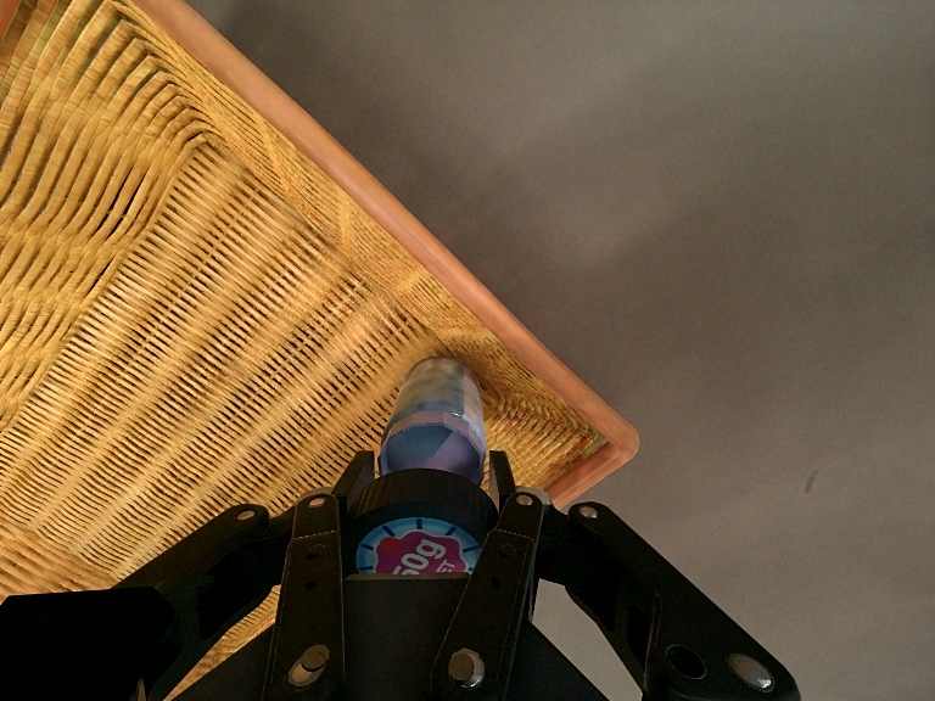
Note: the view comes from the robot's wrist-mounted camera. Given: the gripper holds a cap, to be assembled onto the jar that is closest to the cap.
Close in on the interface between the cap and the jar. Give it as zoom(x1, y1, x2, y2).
zoom(280, 350, 550, 620)
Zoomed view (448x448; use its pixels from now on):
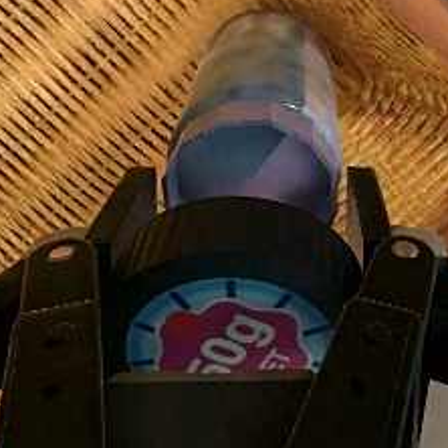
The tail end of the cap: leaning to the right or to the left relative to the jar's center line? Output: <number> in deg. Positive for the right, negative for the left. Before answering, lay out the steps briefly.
Leading end at (239, 292)
10 mm back along its center line: (233, 337)
If it were straight, that would be at (233, 334)
The difference has a component of 0.7 px to the right
At about 5.25 px/mm, that's 0.7 / 5.25 = 0.1 mm
Its tail end leans asin(0.1 / 10) = 1° that way, so its leading end points to the left
So: 1
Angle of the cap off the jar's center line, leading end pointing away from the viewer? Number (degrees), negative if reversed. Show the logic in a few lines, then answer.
Leading end at (239, 292)
10 mm back along its center line: (233, 337)
If it were straight, that would be at (233, 334)
The difference has a component of 3.2 px away from the viewer
At about 4.01 px/mm, that's 3.2 / 4.01 = 0.8 mm
Its tail end leans asin(0.8 / 10) = 5° that way, so its leading end points toward the viewer
So: -5
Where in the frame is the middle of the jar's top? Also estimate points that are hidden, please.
(250, 197)
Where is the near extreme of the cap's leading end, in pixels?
(253, 194)
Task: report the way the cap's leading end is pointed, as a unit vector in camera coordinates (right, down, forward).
[-0.01, -0.40, 0.92]
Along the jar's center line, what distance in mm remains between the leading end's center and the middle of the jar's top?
29.6 mm
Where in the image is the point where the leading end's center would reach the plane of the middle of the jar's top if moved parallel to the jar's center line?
(251, 199)
